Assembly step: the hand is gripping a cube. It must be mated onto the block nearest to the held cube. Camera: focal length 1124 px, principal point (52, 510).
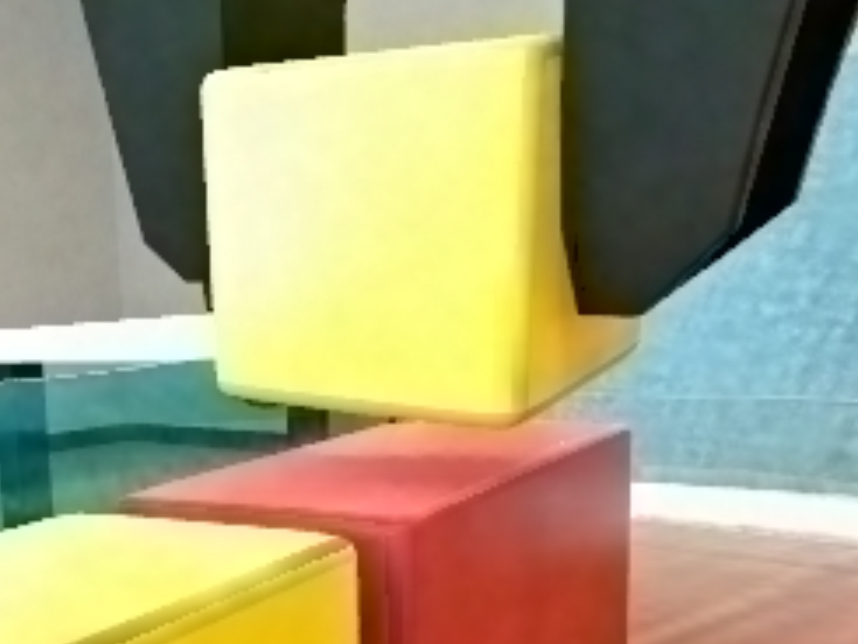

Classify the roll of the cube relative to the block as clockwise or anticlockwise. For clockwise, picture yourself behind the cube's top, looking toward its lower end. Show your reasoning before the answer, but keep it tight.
Across its lower end, its midline runs from (291, 363) to (588, 392)
Matched to the block, that would run from (287, 365) to (591, 390)
So it's rolled about 3° clockwise
Answer: Clockwise
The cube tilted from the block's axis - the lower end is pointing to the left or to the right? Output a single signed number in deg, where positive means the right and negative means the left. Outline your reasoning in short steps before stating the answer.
Lower end at (426, 376)
20 mm back along its center line: (429, 158)
If it were straight, that would be at (423, 159)
The difference has a component of 5.5 px to the right
At about 11.66 px/mm, that's 5.5 / 11.66 = 0.5 mm
Its top leans asin(0.5 / 20) = 1° that way, so its lower end points to the left
Answer: -1
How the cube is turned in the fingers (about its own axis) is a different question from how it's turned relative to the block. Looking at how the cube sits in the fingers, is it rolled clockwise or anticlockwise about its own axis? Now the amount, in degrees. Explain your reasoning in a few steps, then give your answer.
Across its lower end, its midline runs from (291, 363) to (588, 392)
Square in the fingers, that would run from (289, 364) to (589, 391)
So it's rolled about 1° clockwise
Answer: Clockwise, 1°
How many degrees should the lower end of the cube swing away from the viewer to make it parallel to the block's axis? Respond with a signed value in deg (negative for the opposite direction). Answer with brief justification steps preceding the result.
If it were straight, the cube would be seen about 86° from end-on
It's seen about 75° from end-on
Its top leans 86 - 75 = 11° toward the viewer, so its lower end points away from the viewer
Answer: -11
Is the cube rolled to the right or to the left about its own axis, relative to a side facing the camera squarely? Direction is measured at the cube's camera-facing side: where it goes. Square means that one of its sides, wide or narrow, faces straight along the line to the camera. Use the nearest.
Left
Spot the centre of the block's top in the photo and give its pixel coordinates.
(400, 455)
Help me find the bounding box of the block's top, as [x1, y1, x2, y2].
[103, 419, 638, 519]
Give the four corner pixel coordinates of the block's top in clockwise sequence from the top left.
(103, 497), (396, 419), (638, 421), (408, 519)
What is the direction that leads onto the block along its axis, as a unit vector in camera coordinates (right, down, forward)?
[0.07, 0.98, 0.17]
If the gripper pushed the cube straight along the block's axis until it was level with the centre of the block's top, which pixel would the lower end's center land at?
(427, 465)
